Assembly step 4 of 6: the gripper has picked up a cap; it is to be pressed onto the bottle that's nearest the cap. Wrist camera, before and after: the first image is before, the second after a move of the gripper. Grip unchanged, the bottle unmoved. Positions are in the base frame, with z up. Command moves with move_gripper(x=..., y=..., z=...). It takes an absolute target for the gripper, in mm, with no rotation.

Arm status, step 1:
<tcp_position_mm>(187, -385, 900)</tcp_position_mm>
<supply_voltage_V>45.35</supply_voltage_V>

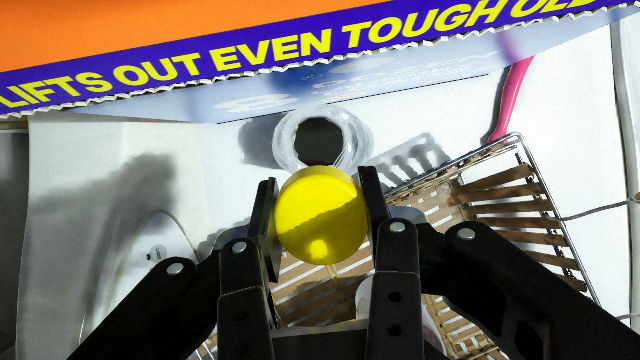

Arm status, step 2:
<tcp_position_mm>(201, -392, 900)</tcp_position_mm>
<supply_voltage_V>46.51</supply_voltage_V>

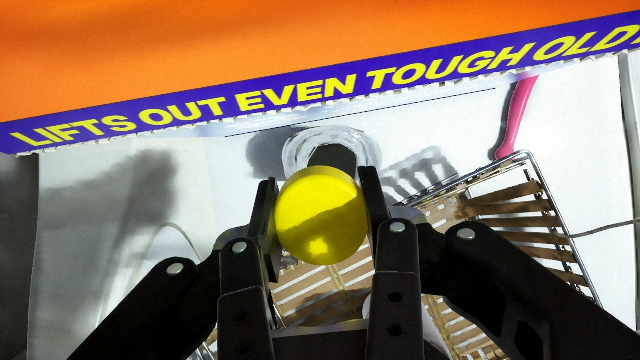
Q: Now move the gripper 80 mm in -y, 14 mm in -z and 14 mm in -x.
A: move_gripper(x=187, y=-472, z=886)
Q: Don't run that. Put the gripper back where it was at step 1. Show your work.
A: Now at (201, -392, 900)
Move by (-14, 7, 0)
x: 201 - 14 = 187
y: -392 + 7 = -385
z: 900 + 0 = 900
So: move_gripper(x=187, y=-385, z=900)
